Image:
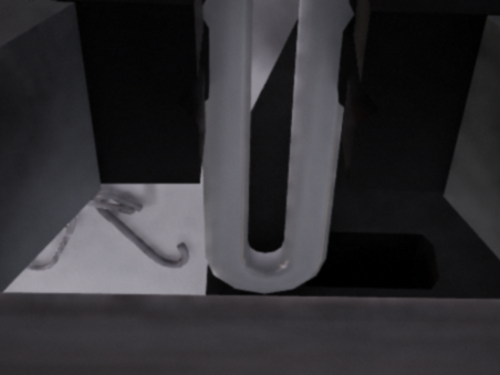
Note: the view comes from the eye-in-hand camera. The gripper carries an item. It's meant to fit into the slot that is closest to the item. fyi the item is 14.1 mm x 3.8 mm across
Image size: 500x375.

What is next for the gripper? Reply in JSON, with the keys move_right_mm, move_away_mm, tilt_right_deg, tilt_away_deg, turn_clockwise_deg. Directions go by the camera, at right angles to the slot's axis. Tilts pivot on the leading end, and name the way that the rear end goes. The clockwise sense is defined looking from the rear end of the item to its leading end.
{"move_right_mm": 12.5, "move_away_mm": 12.1, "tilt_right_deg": 2, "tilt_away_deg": -2, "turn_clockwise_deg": 0}
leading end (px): [264, 286]
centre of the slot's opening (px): [366, 259]
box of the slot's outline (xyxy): [294, 231, 438, 289]
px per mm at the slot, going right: 7.3
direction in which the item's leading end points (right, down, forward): [-0.05, 0.76, 0.65]
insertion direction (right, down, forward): [-0.08, 0.73, 0.68]
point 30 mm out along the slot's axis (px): [402, 99]
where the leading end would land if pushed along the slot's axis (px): [261, 317]
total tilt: 3 degrees
